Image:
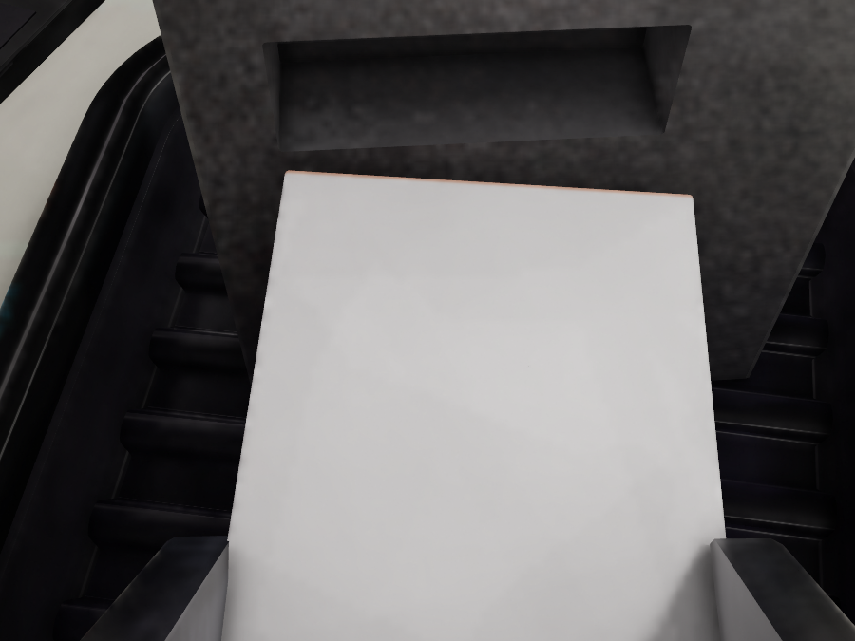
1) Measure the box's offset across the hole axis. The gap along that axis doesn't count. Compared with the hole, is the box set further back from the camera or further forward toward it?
Further back
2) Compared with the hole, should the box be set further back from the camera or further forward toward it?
Further forward
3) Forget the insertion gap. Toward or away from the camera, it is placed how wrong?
Too far away from the camera
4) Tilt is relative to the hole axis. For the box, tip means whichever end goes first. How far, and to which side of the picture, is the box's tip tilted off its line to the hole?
7° to the right
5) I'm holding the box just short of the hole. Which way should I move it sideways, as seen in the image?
Right.
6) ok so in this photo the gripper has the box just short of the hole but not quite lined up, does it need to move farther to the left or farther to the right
farther to the right
